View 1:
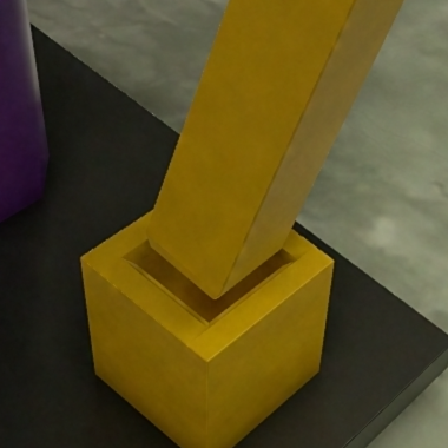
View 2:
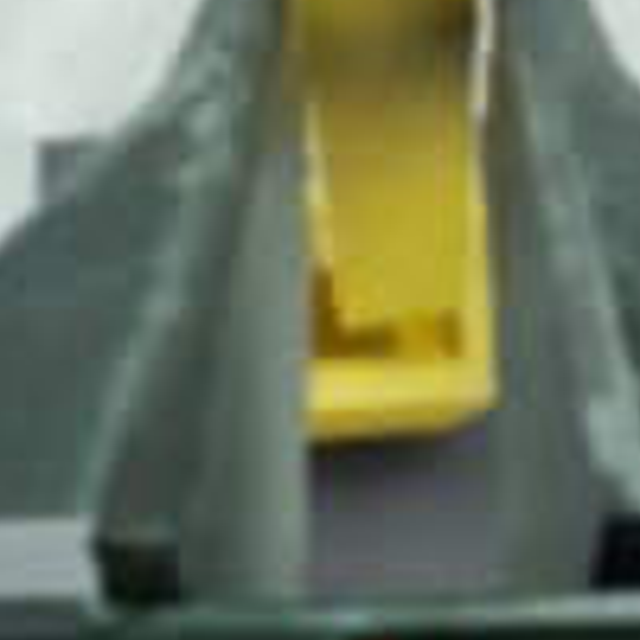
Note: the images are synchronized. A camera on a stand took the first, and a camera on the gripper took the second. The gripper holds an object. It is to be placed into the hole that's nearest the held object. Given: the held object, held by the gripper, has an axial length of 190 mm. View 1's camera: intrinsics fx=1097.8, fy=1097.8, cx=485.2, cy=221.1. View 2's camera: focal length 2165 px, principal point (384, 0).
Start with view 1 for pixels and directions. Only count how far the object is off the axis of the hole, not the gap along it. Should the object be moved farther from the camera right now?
Yes
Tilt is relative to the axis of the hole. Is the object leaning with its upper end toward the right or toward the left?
Its upper end is leaning toward the right.
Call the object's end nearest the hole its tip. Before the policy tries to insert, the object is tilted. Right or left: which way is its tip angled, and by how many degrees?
Left, 15 degrees
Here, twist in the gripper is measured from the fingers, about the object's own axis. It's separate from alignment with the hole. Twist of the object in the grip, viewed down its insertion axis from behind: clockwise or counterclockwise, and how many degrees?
Counterclockwise 10°
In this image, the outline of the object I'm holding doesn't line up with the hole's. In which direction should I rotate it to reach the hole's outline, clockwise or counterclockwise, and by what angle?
Clockwise, 5°.
